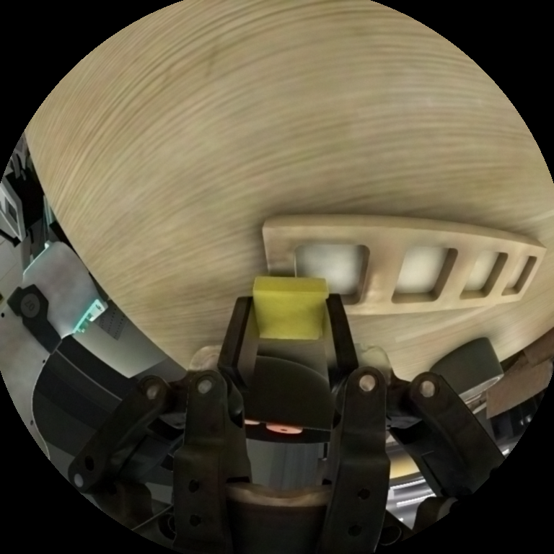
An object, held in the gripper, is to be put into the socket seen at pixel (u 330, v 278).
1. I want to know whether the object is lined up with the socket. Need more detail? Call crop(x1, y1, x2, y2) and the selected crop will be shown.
crop(170, 170, 400, 400)
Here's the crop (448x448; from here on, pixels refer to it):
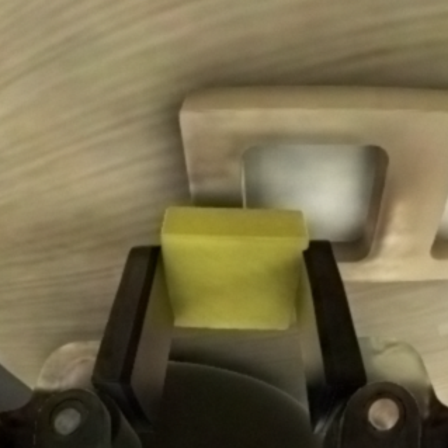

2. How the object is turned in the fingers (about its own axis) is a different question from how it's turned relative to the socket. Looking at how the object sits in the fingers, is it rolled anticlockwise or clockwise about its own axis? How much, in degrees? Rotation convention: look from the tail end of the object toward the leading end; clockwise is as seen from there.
Clockwise, 6°

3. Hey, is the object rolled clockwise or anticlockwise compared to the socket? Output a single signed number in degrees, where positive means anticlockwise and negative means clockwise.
-5

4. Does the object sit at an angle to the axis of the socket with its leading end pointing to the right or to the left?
Left

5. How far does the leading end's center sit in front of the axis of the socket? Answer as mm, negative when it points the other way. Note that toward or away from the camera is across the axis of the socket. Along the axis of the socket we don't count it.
-8.7

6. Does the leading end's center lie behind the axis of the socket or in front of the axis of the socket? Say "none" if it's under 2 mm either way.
Behind

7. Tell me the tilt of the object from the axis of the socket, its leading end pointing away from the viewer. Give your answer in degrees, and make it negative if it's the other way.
1

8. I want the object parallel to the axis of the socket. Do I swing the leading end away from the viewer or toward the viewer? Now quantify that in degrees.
Toward, 1°

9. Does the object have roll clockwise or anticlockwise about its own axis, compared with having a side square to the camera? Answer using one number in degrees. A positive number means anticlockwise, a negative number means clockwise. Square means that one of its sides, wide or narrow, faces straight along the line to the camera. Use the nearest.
-2

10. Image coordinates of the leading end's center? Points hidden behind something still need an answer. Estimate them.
x=232, y=257

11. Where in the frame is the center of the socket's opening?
x=312, y=211

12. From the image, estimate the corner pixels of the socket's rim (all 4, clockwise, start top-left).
x=239, y=145, x=391, y=145, x=367, y=262, x=245, y=263

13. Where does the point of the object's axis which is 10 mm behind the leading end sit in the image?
x=232, y=287

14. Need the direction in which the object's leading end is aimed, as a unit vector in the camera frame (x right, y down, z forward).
[0.05, -0.60, 0.80]

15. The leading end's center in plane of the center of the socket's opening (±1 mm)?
No

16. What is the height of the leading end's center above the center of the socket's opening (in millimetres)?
6.6 mm

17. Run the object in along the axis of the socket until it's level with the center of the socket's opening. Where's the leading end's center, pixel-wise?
x=234, y=238

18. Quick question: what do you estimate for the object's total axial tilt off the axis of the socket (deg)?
4°
